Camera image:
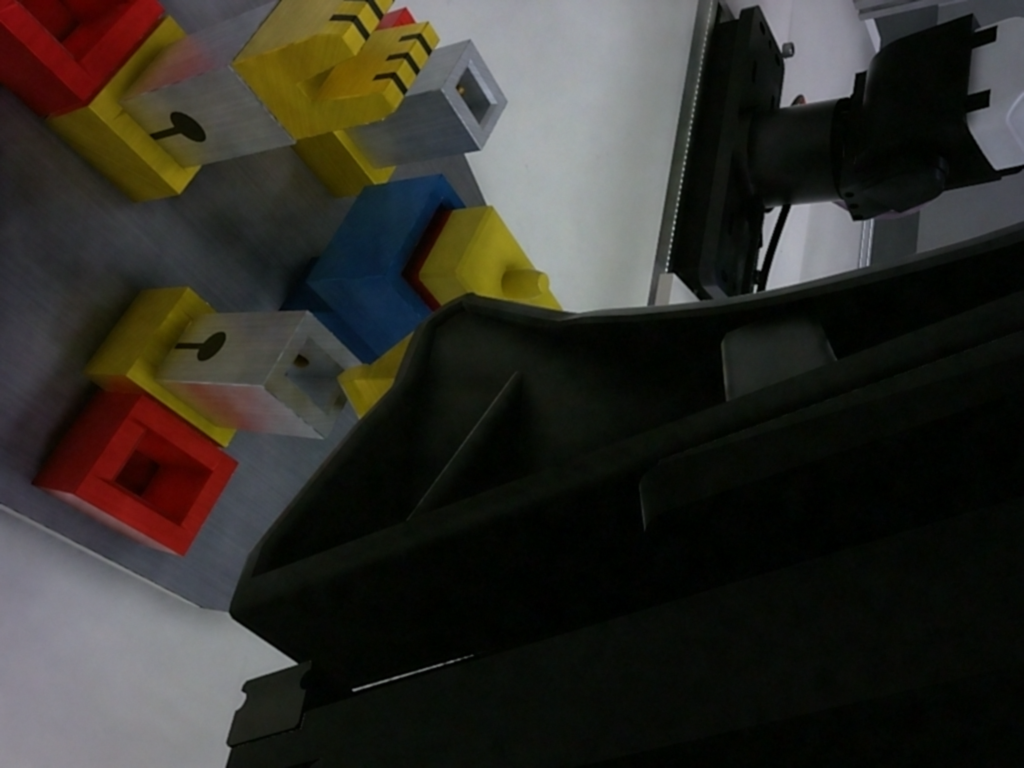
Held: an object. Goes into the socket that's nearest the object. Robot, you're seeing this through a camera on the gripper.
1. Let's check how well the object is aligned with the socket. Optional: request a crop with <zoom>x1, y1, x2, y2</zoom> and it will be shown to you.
<zoom>260, 290, 470, 500</zoom>
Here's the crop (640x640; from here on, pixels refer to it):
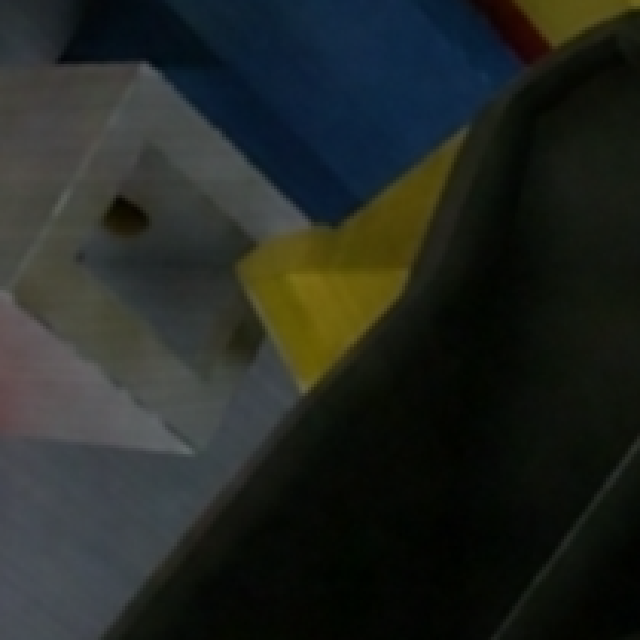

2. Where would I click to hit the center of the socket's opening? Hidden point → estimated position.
(175, 261)

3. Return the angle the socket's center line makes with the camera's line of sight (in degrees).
40

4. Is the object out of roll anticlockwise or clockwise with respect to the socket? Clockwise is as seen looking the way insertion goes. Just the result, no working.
clockwise

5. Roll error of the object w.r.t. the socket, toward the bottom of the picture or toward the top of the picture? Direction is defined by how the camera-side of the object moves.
up

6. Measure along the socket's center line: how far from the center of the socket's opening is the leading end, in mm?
3.3 mm

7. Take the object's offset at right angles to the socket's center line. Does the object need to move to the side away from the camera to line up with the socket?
No

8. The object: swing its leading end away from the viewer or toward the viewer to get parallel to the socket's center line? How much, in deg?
7° toward

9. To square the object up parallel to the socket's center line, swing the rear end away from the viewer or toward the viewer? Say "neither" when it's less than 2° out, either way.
away

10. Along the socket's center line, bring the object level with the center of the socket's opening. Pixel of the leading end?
(256, 315)

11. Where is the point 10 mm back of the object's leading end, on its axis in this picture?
(366, 319)

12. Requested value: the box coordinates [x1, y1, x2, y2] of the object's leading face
[225, 232, 344, 401]

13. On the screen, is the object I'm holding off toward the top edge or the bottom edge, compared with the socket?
bottom

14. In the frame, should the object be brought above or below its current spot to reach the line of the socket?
Above

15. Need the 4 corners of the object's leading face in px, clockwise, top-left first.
(225, 271), (275, 232), (344, 361), (296, 401)

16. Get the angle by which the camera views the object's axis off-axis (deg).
36

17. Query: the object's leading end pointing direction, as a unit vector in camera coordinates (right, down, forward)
[-0.73, -0.01, 0.68]

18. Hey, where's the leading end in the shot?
(285, 317)

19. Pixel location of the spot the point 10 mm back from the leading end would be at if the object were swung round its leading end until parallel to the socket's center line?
(378, 322)
